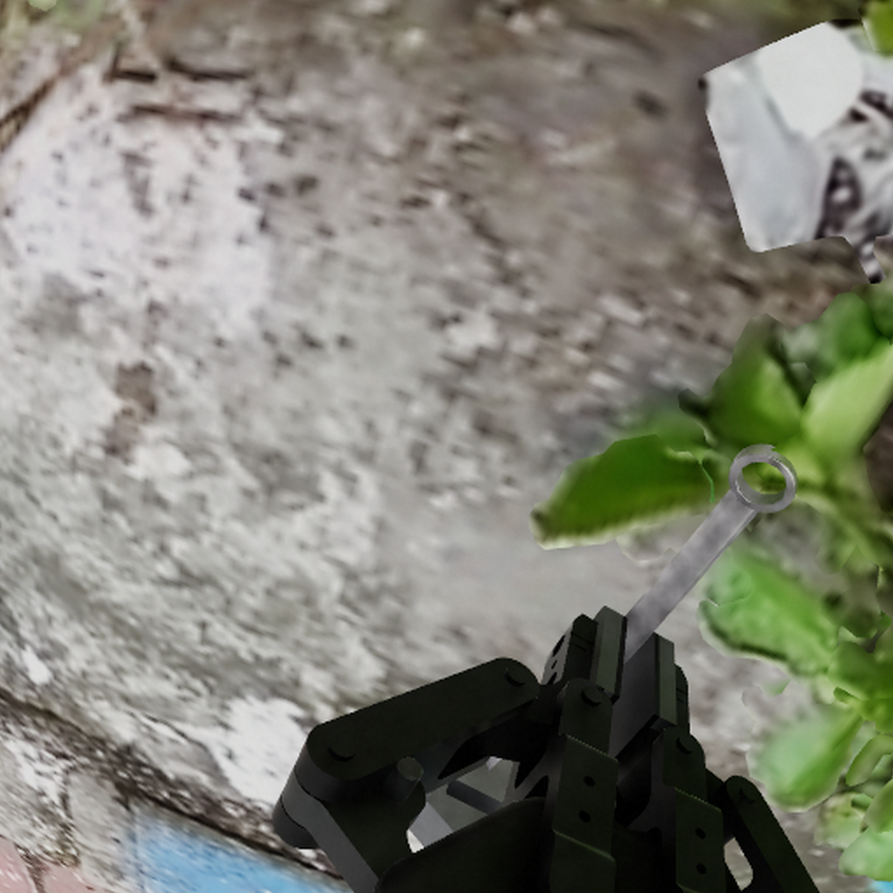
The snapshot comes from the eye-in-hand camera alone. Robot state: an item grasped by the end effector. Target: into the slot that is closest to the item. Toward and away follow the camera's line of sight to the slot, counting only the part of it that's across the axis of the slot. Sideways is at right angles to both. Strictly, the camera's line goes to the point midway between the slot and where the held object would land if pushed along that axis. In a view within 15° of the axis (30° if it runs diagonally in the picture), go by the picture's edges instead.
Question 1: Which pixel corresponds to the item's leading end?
(504, 776)
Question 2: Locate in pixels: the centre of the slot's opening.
(481, 801)
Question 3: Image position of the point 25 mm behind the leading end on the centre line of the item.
(538, 738)
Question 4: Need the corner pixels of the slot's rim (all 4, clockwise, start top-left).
(450, 776), (516, 809), (512, 826), (445, 793)
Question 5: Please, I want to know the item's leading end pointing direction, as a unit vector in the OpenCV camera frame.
[-0.45, 0.64, 0.63]
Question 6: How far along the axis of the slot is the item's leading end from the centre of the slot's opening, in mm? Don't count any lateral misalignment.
15.1 mm
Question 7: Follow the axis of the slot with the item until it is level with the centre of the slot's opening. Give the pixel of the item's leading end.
(484, 798)
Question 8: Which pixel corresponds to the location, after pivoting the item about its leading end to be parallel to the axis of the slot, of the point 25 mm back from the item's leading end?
(541, 735)
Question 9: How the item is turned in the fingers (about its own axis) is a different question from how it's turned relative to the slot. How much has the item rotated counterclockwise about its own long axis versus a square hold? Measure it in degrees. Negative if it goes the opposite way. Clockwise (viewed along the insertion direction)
-10
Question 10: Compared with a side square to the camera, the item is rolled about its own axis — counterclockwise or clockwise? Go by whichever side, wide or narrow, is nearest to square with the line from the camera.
counterclockwise
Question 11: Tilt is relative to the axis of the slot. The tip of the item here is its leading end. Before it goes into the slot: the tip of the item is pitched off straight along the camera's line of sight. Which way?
Away from the lens
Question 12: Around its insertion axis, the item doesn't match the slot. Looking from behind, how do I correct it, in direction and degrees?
Counter-clockwise by 11°
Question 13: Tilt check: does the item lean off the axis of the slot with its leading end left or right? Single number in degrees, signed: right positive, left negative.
0
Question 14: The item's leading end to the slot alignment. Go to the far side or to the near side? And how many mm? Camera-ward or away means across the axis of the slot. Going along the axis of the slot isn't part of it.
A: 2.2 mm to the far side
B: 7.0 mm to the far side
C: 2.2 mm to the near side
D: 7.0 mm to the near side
C
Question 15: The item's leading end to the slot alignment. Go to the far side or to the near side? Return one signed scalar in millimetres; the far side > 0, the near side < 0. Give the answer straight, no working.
-2.2
